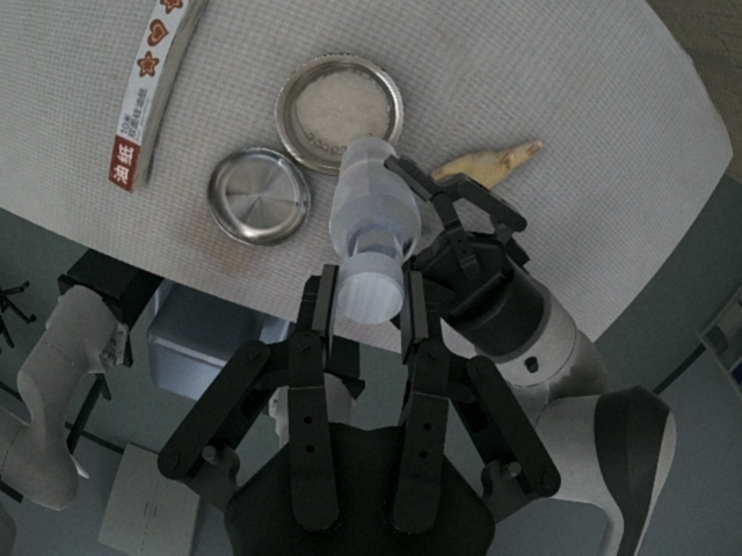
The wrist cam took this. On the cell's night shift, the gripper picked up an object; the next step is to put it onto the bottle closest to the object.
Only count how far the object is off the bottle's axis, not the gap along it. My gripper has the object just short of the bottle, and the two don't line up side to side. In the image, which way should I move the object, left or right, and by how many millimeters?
Right, 4.3 mm
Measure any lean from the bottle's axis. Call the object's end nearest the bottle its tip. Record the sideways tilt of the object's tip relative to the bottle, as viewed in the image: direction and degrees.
Right, 4°
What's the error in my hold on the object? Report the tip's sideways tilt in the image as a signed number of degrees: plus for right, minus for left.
4°
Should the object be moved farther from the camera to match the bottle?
No
